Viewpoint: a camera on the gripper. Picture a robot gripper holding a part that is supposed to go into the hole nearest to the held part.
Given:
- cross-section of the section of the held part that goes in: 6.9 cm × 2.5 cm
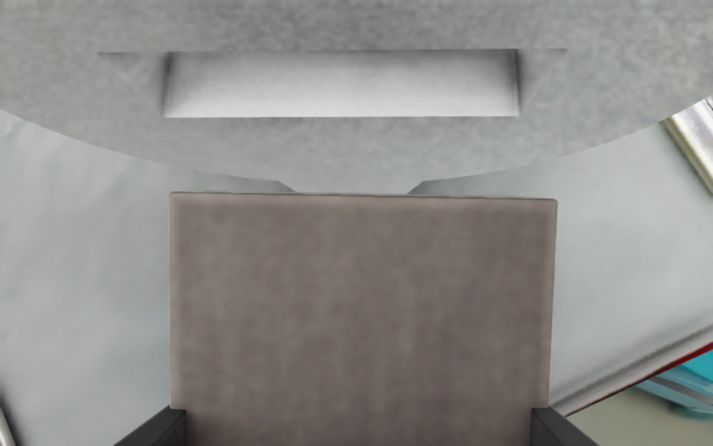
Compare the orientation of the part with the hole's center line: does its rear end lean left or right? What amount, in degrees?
0°

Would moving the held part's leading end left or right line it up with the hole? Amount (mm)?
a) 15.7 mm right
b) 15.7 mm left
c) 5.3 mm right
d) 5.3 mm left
d

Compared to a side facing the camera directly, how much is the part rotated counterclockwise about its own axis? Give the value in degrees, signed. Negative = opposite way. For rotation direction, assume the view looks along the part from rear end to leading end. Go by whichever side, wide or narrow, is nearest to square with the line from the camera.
+1

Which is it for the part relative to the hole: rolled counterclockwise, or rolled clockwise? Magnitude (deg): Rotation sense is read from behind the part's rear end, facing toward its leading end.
Clockwise, 1°

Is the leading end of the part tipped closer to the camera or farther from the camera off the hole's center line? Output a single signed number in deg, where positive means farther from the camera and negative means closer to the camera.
-14

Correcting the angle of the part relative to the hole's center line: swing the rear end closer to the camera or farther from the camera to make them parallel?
Closer

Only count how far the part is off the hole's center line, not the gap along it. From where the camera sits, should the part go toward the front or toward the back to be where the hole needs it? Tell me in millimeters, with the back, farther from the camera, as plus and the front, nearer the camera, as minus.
-17.7 mm

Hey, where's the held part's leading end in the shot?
[362, 194]

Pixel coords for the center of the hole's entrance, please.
[334, 88]

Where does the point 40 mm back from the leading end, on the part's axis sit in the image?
[358, 389]

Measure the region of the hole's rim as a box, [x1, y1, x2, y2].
[94, 48, 569, 117]

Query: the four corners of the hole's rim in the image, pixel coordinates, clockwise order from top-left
[94, 52], [569, 48], [519, 116], [163, 117]

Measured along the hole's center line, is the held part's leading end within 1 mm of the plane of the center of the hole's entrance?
No

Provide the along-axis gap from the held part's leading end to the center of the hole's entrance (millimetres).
14.3 mm

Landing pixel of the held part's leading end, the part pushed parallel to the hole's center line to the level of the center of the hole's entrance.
[362, 126]

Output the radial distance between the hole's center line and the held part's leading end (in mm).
18.5 mm
